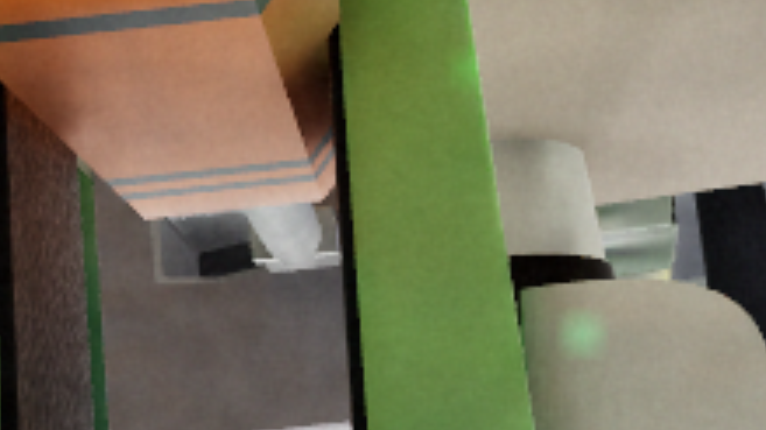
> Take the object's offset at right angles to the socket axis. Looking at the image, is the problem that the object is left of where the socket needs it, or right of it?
It's right of it.
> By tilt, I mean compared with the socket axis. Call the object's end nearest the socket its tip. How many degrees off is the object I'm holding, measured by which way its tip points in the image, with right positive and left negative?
-4°
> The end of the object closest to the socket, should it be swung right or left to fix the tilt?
It should be swung right.
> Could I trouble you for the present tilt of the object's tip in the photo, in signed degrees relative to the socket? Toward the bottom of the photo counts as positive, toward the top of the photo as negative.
-5°
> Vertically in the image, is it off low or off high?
Low
